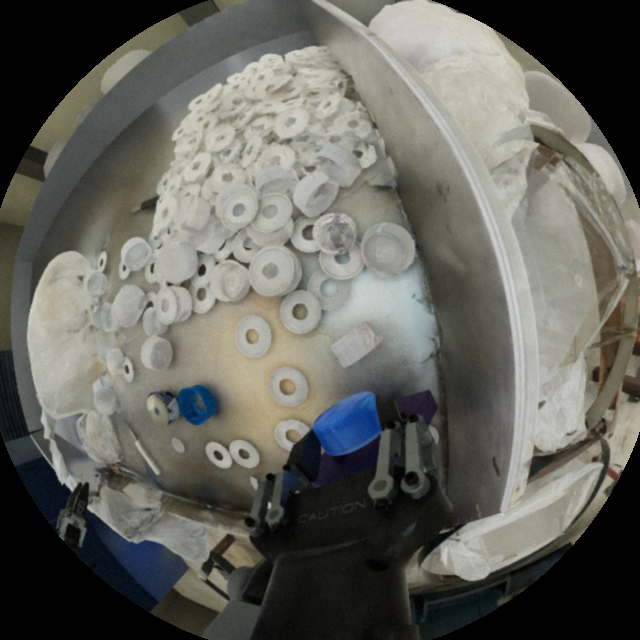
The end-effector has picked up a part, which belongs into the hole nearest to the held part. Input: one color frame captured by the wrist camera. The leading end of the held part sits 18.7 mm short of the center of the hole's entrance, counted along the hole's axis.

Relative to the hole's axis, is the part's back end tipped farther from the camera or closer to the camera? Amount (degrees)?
0°

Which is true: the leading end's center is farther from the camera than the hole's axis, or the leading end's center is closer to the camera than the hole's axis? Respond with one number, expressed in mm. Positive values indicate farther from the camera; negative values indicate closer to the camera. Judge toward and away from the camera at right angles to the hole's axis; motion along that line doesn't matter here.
-19

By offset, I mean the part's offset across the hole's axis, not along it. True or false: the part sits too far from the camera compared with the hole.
False
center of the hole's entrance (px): (361, 442)
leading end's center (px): (356, 433)
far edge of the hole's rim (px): (354, 432)
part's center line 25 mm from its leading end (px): (341, 408)
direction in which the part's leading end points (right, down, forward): [0.50, 0.86, -0.11]
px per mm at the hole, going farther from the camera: 0.5
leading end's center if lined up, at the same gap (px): (351, 427)
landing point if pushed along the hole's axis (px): (367, 450)
